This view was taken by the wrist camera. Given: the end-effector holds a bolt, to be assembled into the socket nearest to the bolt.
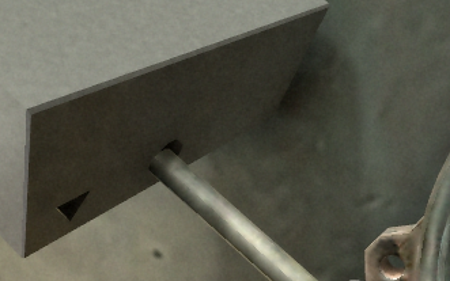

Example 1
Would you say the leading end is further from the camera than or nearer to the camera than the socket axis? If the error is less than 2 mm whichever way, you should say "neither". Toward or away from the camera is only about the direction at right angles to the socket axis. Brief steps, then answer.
Leading end at (159, 160), socket at (167, 156)
Gap along the axis ≈ 1.3 mm
Pushed straight in, it lands at (154, 156)
Its miss has a component of 9.6 px nearer to the camera
Scale that way ≈ 2.1 px/mm
Offset = 9.6 / 2.1 = 4.6 mm
Answer: Nearer
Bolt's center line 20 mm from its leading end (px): (236, 229)
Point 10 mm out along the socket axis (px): (203, 188)
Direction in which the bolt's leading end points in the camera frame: [-0.74, -0.66, 0.14]
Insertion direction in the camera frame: [-0.73, -0.66, 0.16]
